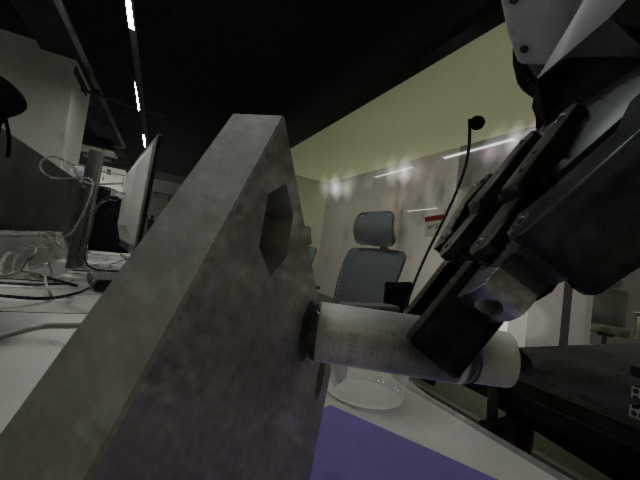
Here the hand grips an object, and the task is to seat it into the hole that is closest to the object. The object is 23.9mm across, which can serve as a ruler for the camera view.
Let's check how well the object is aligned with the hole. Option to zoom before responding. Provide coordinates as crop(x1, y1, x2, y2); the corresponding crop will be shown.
crop(250, 120, 610, 480)
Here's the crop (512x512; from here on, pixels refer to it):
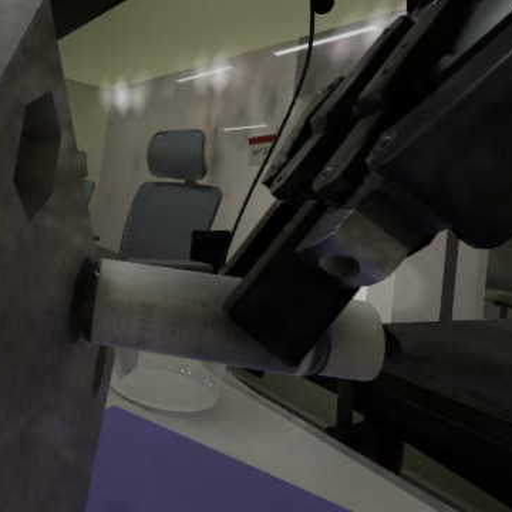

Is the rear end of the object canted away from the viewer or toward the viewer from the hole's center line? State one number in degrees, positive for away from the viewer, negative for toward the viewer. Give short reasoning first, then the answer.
Leading end at (87, 298)
50 mm back along its center line: (263, 324)
If it were straight, that would be at (267, 331)
The difference has a component of 3.6 px away from the viewer
At about 0.65 px/mm, that's 3.6 / 0.65 = 5.5 mm
Its rear end leans asin(5.5 / 50) = 6° that way, so its leading end points toward the viewer
Final answer: 6

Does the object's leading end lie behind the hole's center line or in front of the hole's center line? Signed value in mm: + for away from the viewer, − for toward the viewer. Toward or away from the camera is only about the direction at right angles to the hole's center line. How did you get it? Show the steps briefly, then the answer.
Leading end at (87, 298), hole at (81, 299)
Gap along the axis ≈ 1.8 mm
Pushed straight in, it lands at (81, 297)
Its miss has a component of 0.0 px away from the viewer
Scale that way ≈ 0.69 px/mm
Offset = 0.0 / 0.69 = 0.0 mm
Final answer: 0.0

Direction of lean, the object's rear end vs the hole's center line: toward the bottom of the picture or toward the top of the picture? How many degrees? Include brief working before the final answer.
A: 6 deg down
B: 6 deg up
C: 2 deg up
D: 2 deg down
Leading end at (87, 298)
50 mm back along its center line: (263, 324)
If it were straight, that would be at (267, 331)
The difference has a component of 5.6 px toward the top of the picture
At about 3.79 px/mm, that's 5.6 / 3.79 = 1.5 mm
Its rear end leans asin(1.5 / 50) = 2° that way, so its leading end points toward the bottom of the picture
Final answer: C

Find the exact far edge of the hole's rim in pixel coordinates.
(89, 300)

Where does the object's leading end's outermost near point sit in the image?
(84, 297)

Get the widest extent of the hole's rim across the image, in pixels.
89 px

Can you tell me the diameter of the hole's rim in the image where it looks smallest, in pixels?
17 px

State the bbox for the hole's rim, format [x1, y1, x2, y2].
[68, 256, 92, 344]

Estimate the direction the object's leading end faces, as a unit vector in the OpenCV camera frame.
[-0.99, -0.12, 0.09]

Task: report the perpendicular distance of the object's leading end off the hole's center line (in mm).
0.6 mm
